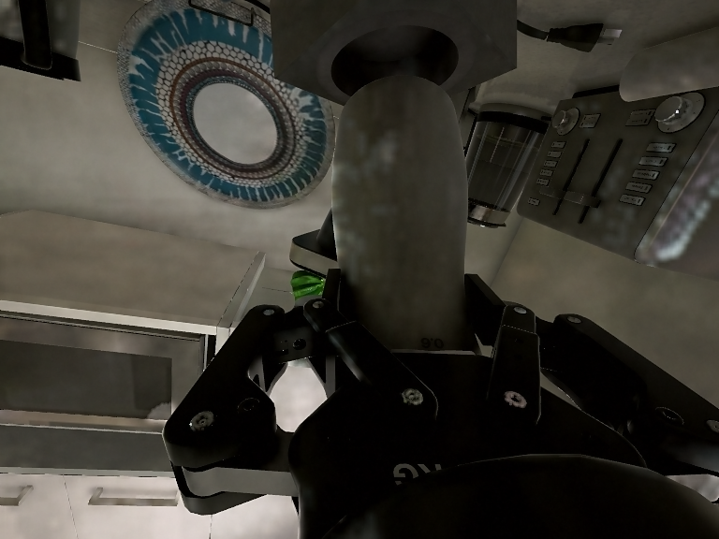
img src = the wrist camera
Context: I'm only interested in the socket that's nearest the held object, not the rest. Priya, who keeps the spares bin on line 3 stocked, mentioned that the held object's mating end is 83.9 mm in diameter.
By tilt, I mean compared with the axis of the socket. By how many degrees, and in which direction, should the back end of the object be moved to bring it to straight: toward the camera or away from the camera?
24.3°, away from the camera
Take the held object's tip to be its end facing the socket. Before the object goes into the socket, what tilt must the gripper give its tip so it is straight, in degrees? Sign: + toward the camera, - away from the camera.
+24.3°
